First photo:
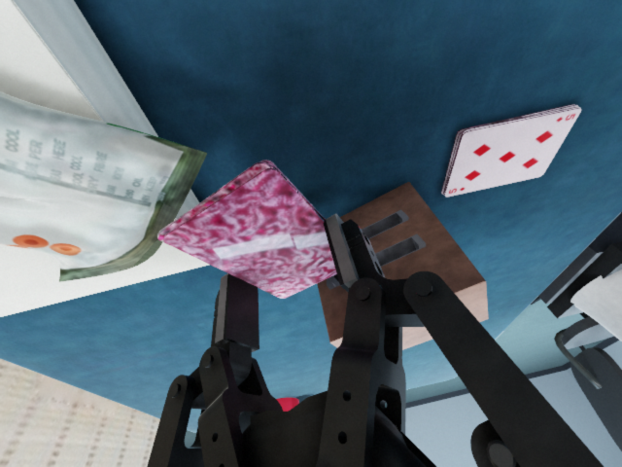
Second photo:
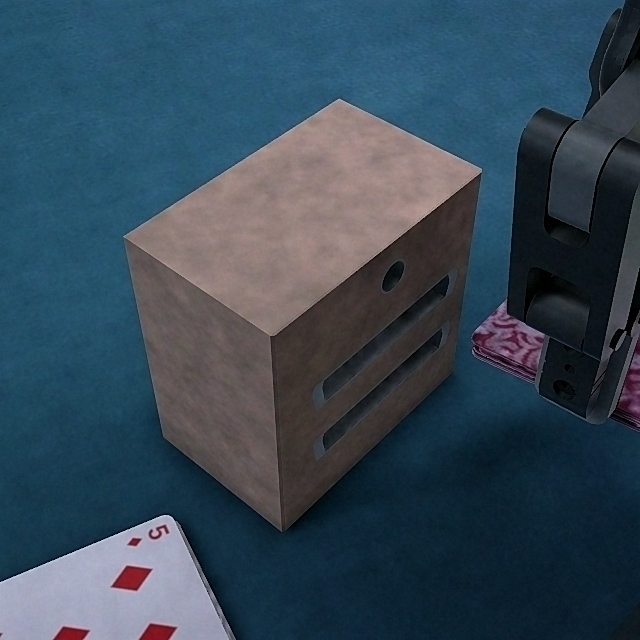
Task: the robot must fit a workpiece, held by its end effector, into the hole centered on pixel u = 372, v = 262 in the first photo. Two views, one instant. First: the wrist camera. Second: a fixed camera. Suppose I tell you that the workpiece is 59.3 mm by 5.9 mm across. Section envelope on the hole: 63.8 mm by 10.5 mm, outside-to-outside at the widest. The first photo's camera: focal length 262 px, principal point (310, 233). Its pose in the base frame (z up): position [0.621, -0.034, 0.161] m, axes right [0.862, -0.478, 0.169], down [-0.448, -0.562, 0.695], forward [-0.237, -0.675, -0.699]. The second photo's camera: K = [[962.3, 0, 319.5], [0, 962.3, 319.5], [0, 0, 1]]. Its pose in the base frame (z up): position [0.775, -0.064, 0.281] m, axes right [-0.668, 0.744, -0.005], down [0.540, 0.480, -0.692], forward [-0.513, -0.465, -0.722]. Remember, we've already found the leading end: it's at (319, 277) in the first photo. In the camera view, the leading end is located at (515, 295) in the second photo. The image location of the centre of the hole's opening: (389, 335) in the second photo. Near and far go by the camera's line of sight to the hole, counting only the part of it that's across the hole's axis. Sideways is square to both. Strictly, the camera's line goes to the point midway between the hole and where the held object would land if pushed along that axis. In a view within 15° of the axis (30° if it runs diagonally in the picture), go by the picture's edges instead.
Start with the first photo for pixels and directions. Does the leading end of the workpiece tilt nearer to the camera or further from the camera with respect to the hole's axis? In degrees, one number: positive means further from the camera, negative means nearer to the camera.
5
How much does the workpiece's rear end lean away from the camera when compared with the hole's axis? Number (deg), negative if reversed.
-5
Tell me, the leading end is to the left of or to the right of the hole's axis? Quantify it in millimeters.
Left, 33 mm
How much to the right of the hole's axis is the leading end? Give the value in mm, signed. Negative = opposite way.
-33
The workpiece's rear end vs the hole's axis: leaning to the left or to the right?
Left
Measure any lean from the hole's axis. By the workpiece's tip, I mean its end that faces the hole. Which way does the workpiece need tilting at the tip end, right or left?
Left
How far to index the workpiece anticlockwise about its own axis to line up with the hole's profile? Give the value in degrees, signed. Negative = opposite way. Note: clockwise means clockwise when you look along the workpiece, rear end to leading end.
1
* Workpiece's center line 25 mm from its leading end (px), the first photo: (297, 263)
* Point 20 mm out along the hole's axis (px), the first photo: (362, 247)
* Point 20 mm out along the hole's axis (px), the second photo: (439, 366)
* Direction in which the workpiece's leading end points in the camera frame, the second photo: [-0.78, -0.37, 0.51]
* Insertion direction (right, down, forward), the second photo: [-0.74, -0.48, 0.46]
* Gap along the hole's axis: 25 mm
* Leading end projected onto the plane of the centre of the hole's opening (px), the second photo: (451, 259)
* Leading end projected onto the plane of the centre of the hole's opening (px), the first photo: (336, 294)
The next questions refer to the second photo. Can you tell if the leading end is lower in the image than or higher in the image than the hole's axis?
Higher
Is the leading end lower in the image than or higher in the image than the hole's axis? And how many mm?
Higher, 31 mm
